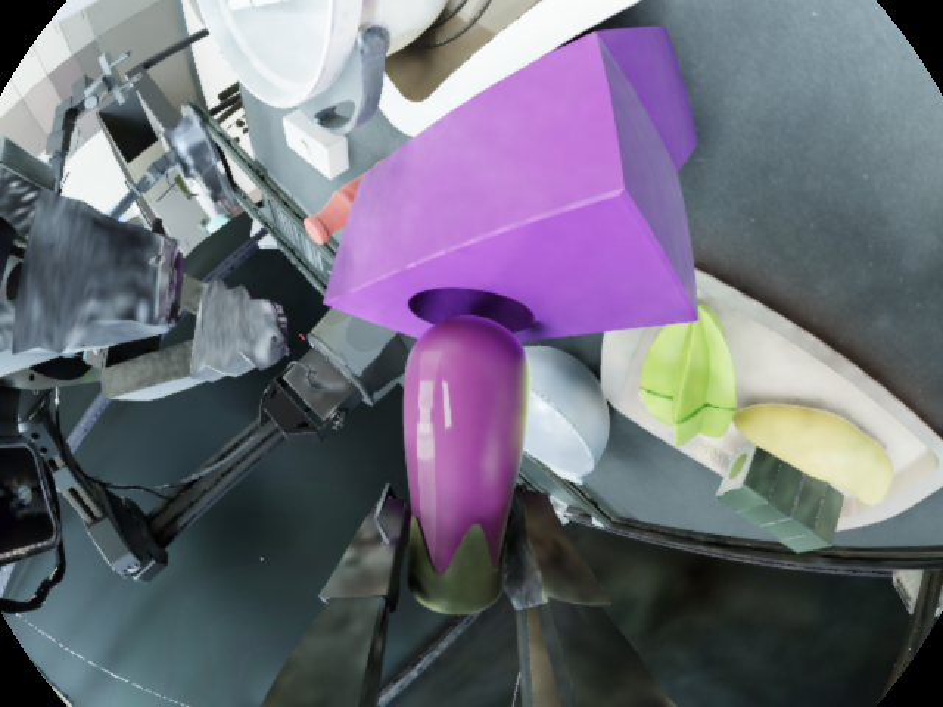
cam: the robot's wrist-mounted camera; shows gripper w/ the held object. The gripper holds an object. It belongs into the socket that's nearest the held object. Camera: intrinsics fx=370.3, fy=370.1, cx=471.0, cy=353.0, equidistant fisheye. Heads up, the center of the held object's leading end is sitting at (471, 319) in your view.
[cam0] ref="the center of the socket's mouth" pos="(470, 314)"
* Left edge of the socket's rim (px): (408, 306)
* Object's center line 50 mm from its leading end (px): (459, 518)
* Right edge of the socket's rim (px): (533, 323)
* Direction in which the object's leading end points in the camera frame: [0.06, -0.97, 0.24]
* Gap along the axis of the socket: 2.8 mm
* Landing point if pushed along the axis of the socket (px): (472, 309)
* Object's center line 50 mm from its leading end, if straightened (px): (445, 516)
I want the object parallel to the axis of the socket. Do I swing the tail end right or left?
Left
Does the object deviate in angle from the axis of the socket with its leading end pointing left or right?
Left
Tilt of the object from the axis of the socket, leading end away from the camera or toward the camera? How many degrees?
0°
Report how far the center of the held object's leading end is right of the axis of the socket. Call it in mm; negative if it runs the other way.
+0.3
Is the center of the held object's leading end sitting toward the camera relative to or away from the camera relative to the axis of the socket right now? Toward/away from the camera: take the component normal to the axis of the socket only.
Toward
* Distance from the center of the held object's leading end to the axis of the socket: 4.4 mm
